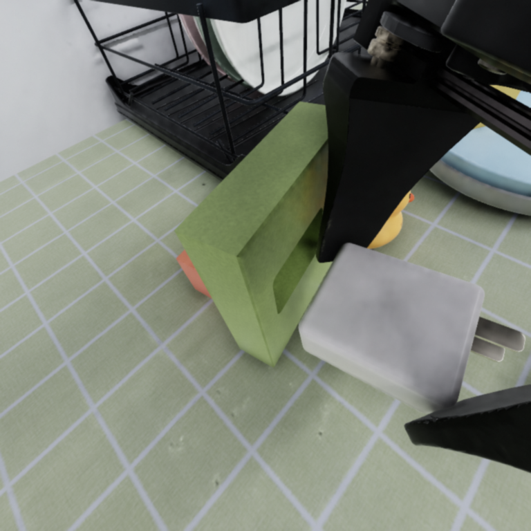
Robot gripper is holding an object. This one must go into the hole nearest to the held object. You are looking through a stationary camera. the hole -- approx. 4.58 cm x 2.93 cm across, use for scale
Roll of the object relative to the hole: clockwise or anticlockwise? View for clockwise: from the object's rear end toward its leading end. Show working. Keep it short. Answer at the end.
Across its leading end, its midline runs from [298, 337] to [341, 257]
Matched to the hole, that would run from [297, 336] to [341, 259]
So it's rolled about 4° anticlockwise
So: Anticlockwise

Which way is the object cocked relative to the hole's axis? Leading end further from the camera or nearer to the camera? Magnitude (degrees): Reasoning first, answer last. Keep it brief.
Leading end at [321, 294]
50 mm back along its center line: [450, 350]
If it were straight, that would be at [449, 349]
The difference has a component of 1.4 px nearer to the camera
At about 0.82 px/mm, that's 1.4 / 0.82 = 1.7 mm
Its rear end leans asin(1.7 / 50) = 2° that way, so its leading end points further from the camera
So: Further, 2°

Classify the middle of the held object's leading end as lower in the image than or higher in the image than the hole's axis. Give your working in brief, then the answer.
Leading end at [321, 294], hole at [300, 261]
Gap along the axis ≈ 14.4 mm
Pushed straight in, it lands at [291, 282]
Its miss has a component of 22.8 px toward the bottom of the picture
Scale that way ≈ 2.22 px/mm
Offset = 22.8 / 2.22 = 10.3 mm
So: Lower
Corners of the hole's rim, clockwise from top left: [323, 204], [320, 246], [278, 316], [271, 282]
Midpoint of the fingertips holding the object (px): [373, 326]
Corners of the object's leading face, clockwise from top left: [342, 239], [340, 271], [300, 347], [294, 326]
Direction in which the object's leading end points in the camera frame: [-0.84, -0.35, 0.41]
